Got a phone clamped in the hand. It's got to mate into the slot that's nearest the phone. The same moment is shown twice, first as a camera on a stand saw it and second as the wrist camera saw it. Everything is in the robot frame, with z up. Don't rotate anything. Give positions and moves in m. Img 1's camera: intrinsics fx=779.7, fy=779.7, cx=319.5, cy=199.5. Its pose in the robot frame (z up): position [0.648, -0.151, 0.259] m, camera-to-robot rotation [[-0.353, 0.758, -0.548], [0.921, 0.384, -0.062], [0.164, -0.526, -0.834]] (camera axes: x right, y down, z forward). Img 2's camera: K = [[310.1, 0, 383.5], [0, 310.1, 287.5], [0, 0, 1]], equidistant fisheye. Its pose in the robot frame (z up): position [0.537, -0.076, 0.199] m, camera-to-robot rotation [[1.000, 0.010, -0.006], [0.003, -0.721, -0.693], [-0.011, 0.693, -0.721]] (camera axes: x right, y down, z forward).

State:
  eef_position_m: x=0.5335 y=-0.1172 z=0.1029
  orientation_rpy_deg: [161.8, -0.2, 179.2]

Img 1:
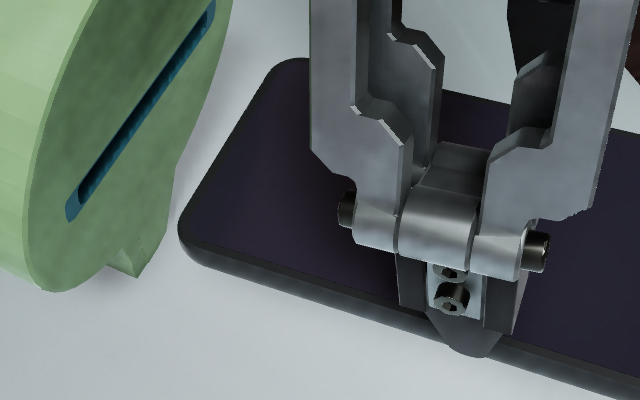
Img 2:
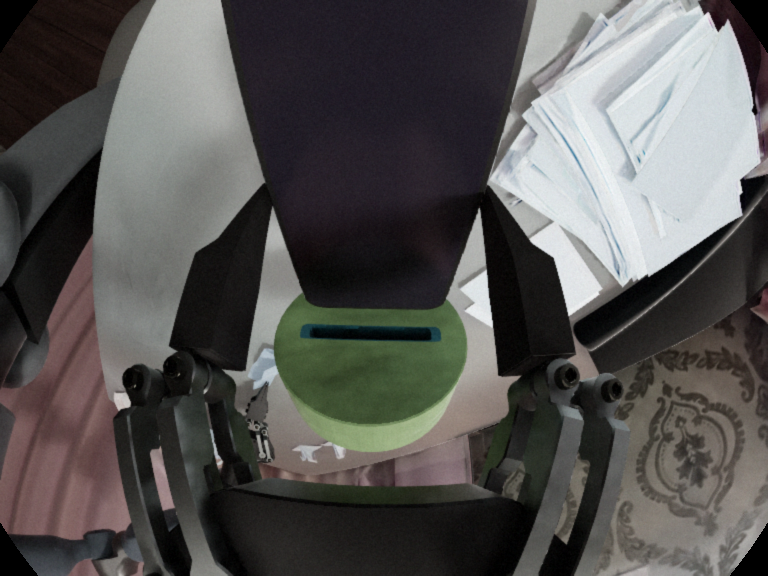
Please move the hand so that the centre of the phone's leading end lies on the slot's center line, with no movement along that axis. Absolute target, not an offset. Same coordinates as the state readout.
x=0.5306 y=-0.1172 z=0.1030
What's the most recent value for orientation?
[161.8, -0.2, 179.2]
